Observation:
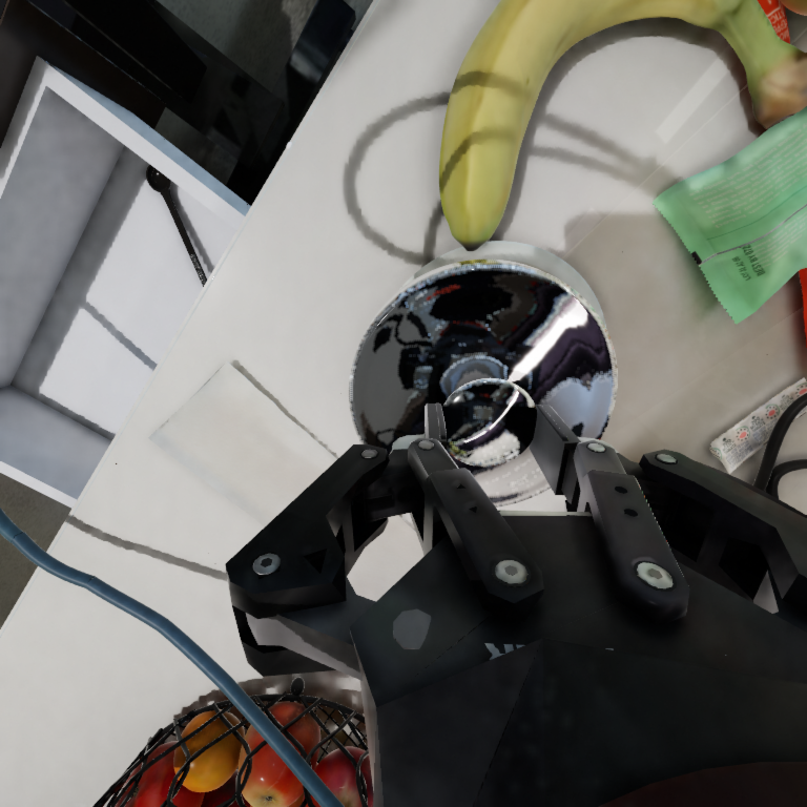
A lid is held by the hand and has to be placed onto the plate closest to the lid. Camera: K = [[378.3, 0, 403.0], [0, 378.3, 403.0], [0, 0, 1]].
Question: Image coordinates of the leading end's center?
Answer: (475, 392)
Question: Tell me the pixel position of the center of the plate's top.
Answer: (491, 369)
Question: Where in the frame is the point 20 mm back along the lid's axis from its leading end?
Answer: (481, 407)
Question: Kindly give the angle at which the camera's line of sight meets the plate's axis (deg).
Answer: 22
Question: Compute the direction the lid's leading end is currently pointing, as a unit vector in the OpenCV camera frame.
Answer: [0.04, -0.40, 0.91]
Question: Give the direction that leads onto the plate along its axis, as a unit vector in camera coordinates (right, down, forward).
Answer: [-0.05, -0.34, 0.94]
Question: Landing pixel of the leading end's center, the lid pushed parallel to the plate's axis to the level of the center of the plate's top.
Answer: (460, 371)
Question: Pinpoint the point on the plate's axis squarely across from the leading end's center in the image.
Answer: (512, 390)
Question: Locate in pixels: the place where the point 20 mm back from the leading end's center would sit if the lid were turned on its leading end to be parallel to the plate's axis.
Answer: (485, 405)
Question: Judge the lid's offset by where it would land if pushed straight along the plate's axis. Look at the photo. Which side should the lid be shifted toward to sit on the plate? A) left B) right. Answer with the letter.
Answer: B
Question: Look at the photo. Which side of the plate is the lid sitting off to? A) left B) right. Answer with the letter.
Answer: A
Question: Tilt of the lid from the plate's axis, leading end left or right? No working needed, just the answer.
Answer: right
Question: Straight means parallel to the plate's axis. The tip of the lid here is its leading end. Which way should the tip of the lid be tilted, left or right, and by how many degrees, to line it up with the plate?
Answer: Left, 5 degrees
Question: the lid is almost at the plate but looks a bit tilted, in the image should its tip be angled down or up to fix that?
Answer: its tip should be angled down.
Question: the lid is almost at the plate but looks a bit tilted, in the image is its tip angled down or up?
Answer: its tip is angled up.
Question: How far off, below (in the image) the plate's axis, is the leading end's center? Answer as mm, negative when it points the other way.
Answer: 0.6
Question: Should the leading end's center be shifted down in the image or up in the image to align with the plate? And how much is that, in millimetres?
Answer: 0.6 mm up
